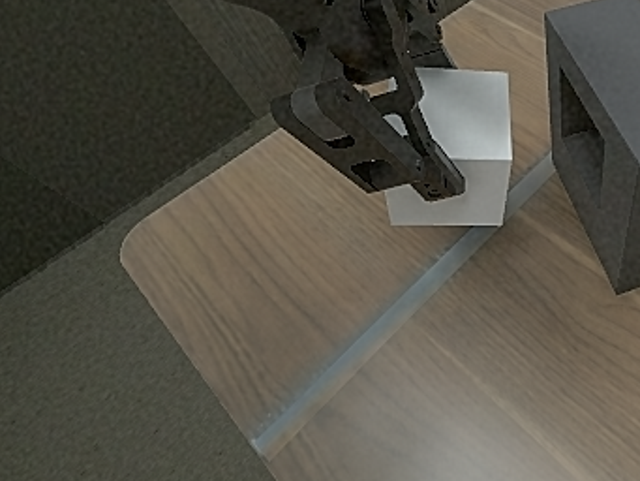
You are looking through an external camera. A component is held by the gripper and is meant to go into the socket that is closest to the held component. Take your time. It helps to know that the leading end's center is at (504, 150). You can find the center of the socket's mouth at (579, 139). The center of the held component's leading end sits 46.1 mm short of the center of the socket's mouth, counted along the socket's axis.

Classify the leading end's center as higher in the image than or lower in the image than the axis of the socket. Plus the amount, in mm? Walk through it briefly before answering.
Leading end at (504, 150), socket at (579, 139)
Gap along the axis ≈ 46.1 mm
Pushed straight in, it lands at (576, 129)
Its miss has a component of 11.0 px up in the image
Scale that way ≈ 1.63 px/mm
Offset = 11.0 / 1.63 = 6.7 mm
=> Higher, 6.7 mm

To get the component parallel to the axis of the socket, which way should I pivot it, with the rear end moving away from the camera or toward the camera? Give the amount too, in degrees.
Toward, 1°

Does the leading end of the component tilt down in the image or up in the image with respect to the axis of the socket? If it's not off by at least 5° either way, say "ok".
Down

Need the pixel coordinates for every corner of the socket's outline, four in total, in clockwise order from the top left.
(559, 64), (605, 141), (599, 211), (561, 138)

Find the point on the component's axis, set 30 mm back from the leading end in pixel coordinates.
(454, 149)

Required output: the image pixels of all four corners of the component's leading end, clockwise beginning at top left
(507, 72), (512, 159), (502, 226), (499, 144)

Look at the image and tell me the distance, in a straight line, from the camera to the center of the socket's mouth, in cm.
29.1 cm

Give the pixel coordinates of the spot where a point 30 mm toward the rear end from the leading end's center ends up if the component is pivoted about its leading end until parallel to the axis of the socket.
(456, 165)

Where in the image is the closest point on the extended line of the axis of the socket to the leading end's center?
(508, 161)
